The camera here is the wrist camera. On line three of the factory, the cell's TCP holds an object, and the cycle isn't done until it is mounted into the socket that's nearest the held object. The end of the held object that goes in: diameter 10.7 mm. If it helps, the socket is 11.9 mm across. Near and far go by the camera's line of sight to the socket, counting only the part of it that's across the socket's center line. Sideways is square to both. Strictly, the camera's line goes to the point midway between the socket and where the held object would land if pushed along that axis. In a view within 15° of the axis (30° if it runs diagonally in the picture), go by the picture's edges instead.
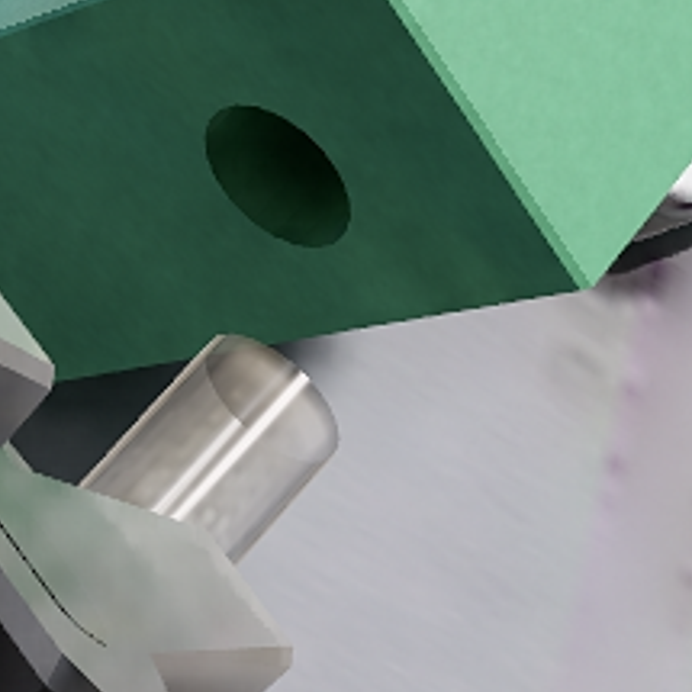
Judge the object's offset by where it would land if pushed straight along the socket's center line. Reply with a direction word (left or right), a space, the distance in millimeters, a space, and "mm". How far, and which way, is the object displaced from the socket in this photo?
right 10 mm

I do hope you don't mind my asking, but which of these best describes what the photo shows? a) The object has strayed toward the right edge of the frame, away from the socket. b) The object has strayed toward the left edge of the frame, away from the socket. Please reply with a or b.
a

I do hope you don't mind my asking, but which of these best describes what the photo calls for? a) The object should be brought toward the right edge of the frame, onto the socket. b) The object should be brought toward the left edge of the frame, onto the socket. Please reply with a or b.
b

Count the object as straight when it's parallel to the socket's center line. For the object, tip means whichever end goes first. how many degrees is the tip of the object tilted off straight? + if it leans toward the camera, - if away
+3°

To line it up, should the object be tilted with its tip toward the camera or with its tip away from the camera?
Tilt it 3° with its tip away from the camera.

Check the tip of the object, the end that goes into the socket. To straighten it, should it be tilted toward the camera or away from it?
Away from it
